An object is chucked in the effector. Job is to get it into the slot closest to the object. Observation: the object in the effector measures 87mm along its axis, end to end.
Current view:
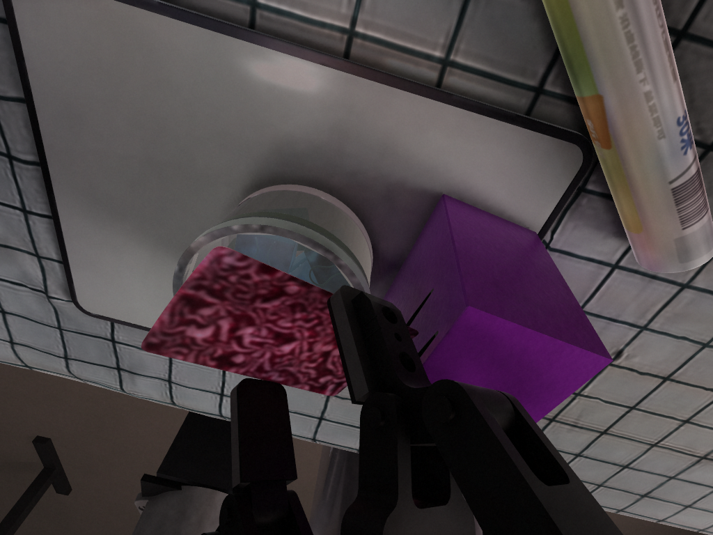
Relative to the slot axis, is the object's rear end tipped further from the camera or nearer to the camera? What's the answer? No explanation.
Nearer
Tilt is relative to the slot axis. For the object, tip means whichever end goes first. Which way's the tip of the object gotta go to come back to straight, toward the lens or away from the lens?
Toward
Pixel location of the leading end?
(374, 365)
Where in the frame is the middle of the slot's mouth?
(403, 375)
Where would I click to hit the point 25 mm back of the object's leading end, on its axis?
(329, 350)
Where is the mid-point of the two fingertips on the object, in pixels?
(303, 352)
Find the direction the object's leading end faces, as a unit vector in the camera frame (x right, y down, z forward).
[0.74, 0.39, 0.55]
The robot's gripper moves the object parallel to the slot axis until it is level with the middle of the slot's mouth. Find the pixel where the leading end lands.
(403, 375)
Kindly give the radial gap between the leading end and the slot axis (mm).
0
